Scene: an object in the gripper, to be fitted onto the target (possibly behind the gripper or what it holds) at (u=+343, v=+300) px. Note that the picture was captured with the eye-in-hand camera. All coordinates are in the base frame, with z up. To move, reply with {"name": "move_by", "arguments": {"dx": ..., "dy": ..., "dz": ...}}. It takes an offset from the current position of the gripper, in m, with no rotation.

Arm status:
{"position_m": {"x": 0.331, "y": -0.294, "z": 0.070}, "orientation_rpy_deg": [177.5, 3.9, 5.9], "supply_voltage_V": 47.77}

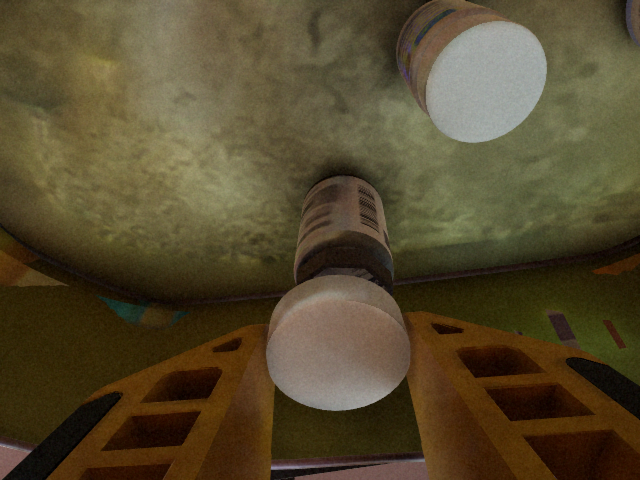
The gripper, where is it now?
{"x": 0.331, "y": -0.294, "z": 0.070}
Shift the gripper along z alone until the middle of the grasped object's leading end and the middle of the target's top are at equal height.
{"name": "move_by", "arguments": {"dx": 0.000, "dy": 0.000, "dz": -0.011}}
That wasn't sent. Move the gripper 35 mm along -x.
{"name": "move_by", "arguments": {"dx": -0.035, "dy": 0.000, "dz": 0.000}}
